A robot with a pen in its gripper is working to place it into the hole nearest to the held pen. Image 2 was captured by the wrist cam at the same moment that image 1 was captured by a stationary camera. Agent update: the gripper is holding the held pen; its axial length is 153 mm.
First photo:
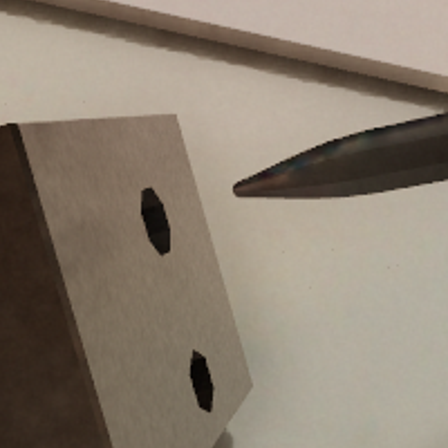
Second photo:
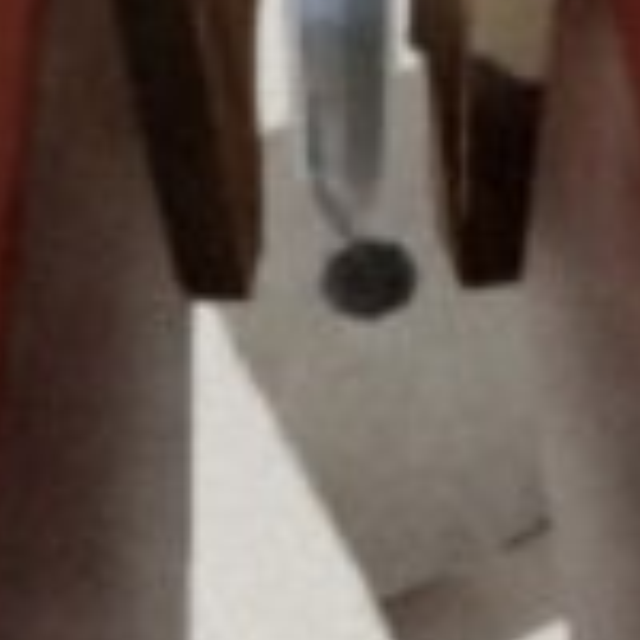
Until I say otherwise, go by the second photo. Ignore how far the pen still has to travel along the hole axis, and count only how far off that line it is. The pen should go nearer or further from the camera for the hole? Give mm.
Further, 2.7 mm.
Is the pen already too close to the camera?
Yes
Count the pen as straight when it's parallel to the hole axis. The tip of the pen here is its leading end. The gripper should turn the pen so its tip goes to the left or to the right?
So the tip goes to the right.
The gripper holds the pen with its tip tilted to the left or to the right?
The tip is tilted to the left.
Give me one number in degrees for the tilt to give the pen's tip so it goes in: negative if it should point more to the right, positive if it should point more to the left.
-4.7°
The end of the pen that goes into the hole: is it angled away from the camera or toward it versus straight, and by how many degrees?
Away from the camera, 9.7°
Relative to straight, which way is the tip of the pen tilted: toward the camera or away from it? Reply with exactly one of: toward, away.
away
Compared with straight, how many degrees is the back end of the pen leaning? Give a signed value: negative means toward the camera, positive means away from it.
-9.7°
